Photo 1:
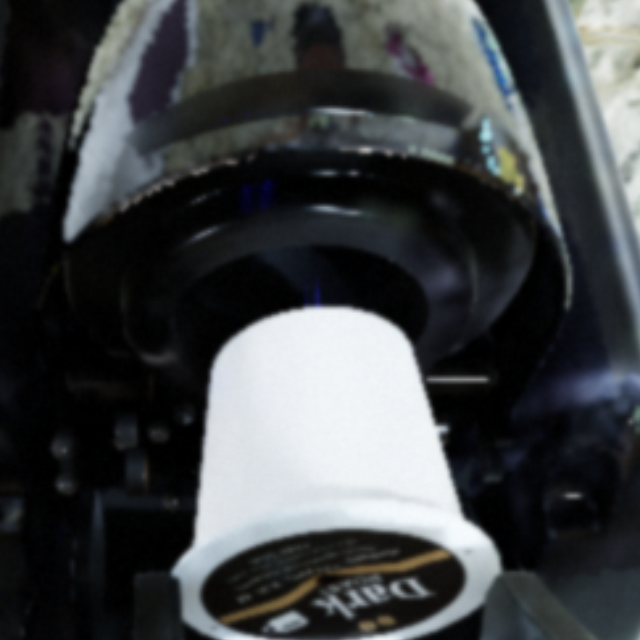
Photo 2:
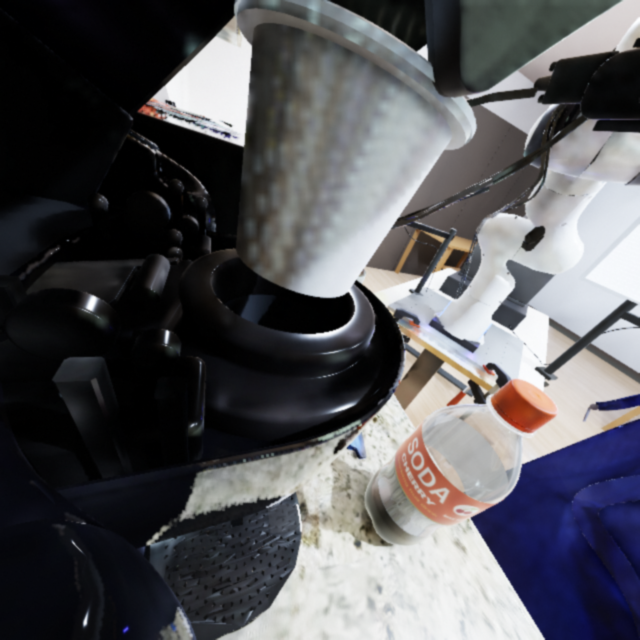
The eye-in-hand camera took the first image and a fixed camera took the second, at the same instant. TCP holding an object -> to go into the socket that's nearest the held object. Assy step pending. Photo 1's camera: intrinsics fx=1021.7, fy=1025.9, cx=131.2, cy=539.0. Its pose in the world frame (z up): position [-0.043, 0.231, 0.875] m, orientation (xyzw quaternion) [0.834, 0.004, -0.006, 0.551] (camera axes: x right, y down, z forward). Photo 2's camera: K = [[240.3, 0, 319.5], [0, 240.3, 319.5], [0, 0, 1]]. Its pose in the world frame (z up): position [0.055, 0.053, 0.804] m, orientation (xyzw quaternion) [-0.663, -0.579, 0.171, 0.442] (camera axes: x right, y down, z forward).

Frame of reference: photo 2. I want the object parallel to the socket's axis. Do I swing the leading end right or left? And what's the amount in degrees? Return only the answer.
5 deg right
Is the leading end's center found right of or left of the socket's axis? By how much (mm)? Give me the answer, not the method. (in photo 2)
0.9 mm right
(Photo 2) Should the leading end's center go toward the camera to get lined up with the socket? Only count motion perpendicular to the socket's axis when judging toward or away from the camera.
No
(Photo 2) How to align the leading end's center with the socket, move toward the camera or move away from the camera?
Away
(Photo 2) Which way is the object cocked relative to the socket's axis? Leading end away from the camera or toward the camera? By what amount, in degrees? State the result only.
1 deg toward
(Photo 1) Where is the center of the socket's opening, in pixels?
(295, 329)
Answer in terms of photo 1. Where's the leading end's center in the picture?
(310, 374)
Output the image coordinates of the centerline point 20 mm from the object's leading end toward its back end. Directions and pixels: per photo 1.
(320, 469)
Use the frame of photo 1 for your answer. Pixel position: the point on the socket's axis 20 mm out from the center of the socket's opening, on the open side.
(301, 424)
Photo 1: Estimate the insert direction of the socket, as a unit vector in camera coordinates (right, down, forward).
[0.02, -0.92, 0.39]
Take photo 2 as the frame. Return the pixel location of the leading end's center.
(296, 263)
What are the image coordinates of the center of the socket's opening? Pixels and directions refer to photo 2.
(288, 287)
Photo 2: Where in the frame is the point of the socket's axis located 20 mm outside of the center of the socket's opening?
(302, 228)
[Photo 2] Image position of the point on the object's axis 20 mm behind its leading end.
(321, 196)
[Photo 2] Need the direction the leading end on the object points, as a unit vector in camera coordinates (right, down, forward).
[-0.37, 0.77, 0.52]
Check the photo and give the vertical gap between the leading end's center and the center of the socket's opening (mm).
9.8
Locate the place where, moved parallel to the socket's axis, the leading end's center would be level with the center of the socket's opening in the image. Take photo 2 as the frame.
(289, 290)
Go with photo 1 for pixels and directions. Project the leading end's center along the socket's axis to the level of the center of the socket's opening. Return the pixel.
(307, 328)
